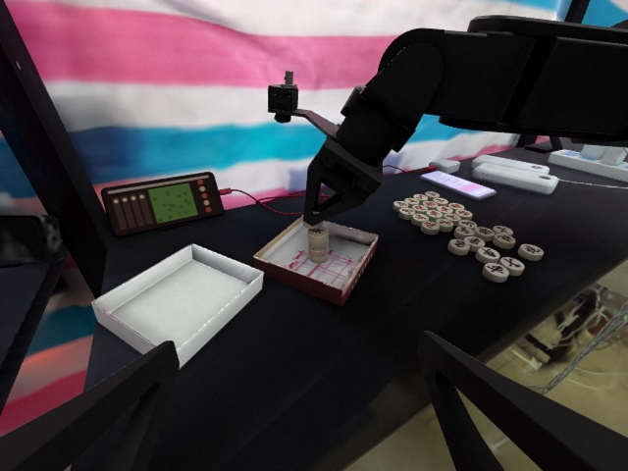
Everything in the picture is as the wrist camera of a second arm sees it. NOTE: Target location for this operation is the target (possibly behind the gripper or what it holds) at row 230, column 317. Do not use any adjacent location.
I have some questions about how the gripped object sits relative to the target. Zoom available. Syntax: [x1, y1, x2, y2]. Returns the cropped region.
[250, 190, 350, 290]
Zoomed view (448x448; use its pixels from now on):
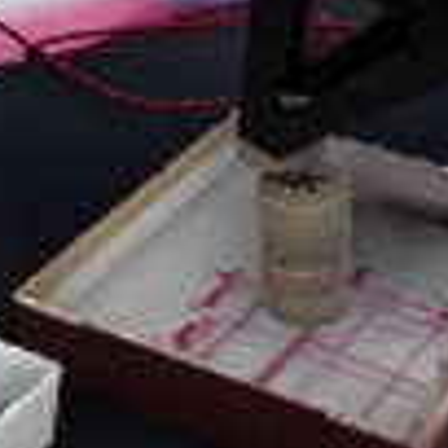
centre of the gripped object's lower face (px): (281, 148)
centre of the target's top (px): (302, 180)
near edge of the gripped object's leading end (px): (280, 172)
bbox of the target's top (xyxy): [256, 156, 349, 205]
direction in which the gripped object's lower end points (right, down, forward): [-0.02, 0.84, 0.55]
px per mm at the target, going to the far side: 1.9
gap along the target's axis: 6 mm
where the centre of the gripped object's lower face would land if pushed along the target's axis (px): (281, 166)
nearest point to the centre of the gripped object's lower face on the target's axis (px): (303, 161)
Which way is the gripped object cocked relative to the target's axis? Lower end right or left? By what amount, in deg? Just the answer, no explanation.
left, 1°
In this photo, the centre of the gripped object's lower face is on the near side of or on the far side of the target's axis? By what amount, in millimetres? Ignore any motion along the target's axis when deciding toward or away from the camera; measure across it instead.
Unclear from this view: somewhere between 5 mm to the far side and 15 mm to the far side. A closer look or another angle would help.
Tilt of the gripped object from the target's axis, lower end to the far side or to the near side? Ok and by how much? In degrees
0°
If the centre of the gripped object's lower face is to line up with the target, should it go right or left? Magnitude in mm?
right, 6 mm
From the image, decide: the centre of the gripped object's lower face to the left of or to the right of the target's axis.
left
